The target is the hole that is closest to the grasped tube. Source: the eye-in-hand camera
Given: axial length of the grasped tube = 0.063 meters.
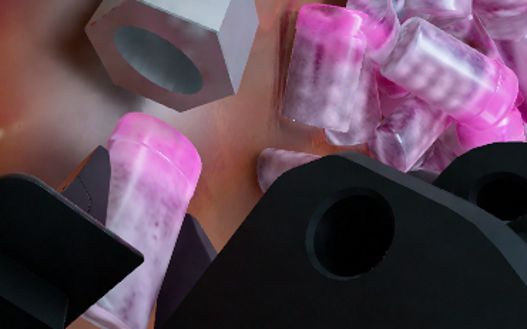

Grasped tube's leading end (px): (164, 136)
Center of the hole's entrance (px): (158, 61)
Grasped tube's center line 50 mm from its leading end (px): (109, 267)
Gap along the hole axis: 19.3 mm
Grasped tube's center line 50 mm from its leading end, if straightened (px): (108, 270)

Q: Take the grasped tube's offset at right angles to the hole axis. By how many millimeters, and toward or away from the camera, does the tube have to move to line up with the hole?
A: 15.9 mm toward the camera.

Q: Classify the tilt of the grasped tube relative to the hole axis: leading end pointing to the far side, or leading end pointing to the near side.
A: Far side
